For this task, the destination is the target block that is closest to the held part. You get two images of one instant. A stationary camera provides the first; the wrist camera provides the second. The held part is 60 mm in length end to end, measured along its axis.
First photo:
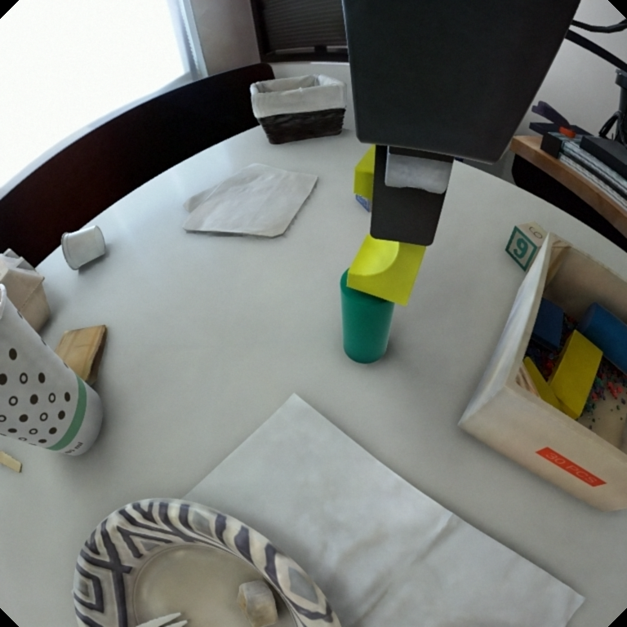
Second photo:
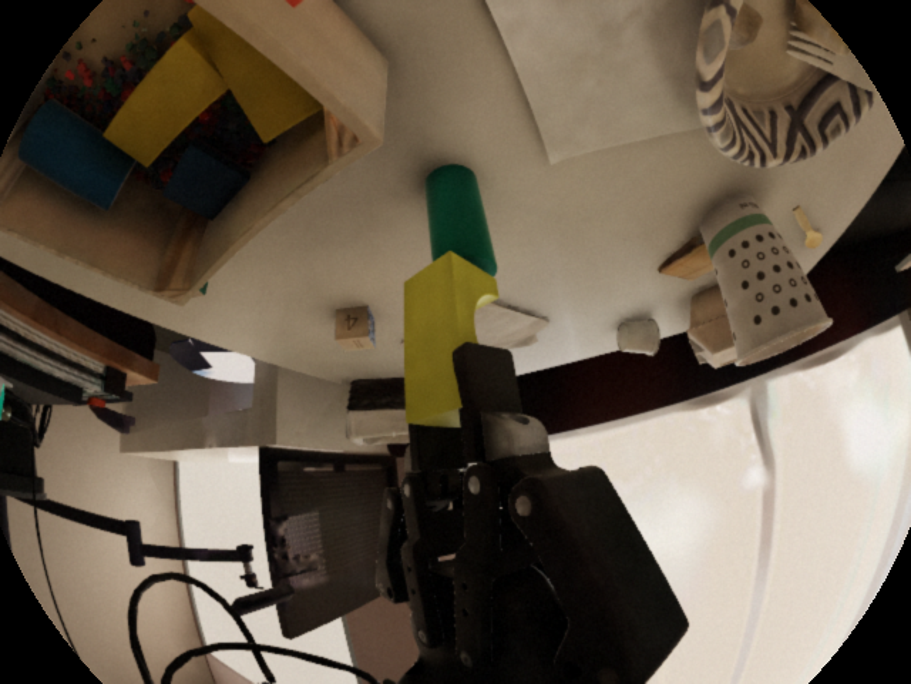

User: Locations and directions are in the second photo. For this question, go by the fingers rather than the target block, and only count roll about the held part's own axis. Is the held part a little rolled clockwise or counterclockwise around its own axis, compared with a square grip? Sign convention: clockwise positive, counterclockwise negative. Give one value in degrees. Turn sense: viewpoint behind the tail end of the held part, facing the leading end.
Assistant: 12
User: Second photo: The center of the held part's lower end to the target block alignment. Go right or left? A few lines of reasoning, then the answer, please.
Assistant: Leading end at (450, 280), target block at (466, 274)
Gap along the axis ≈ 3.4 mm
Pushed straight on, it lands at (449, 273)
Its miss has a component of 16.5 px left
Scale that way ≈ 2.27 px/mm
Offset = 16.5 / 2.27 = 7.3 mm
=> right
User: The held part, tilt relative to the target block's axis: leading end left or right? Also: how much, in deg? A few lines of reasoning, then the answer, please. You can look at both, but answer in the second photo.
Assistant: Leading end at (450, 280)
50 mm back along its center line: (459, 392)
If it were straight, that would be at (465, 394)
The difference has a component of 5.2 px left
At about 2.67 px/mm, that's 5.2 / 2.67 = 1.9 mm
Its tail end leans asin(1.9 / 50) = 2° that way, so its leading end points right
=> 2° right
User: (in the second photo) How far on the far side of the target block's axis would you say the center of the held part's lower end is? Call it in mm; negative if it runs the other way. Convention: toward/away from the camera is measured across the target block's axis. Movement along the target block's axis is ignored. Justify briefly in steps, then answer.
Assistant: The second photo: leading end at (450, 280), target block at (466, 274)
The first photo: leading end at (384, 274), target block at (369, 282)
Let g be the gap along the axis, d the offset away from the second photo's camera, and s the offset to the right in the second photo
s ≈ -7.3 mm
In the second photo it looks 1.4 mm out along the axis: 0.85 g + 0.52 d + 0.01 s = 1.4
In the first photo it looks 7.4 mm across the axis (right is positive): -0.58 d - 0.81 s = 7.4
Solving: g = 3.3 mm, d = -2.6 mm
=> -2.6
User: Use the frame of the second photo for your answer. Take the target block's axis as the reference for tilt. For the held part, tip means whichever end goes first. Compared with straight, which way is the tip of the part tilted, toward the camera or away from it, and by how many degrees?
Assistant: Away from the camera, 4°
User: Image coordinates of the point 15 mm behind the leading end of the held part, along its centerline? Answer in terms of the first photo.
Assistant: (389, 252)
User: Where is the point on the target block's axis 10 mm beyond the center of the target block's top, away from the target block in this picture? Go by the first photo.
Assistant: (369, 267)
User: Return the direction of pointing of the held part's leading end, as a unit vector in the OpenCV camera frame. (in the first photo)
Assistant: [0.04, 0.56, 0.83]
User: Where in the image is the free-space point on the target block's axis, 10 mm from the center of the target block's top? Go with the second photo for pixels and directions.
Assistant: (469, 294)
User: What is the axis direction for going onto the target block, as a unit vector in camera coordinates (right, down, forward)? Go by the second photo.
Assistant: [-0.12, -0.93, 0.35]
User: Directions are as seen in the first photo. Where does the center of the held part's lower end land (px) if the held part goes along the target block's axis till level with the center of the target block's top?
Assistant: (384, 279)
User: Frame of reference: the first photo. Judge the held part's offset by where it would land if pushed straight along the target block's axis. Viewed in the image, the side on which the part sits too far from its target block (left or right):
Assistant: Right
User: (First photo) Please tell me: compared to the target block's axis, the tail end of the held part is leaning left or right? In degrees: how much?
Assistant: 4° right
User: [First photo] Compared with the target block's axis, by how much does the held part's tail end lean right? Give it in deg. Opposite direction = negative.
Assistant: 4
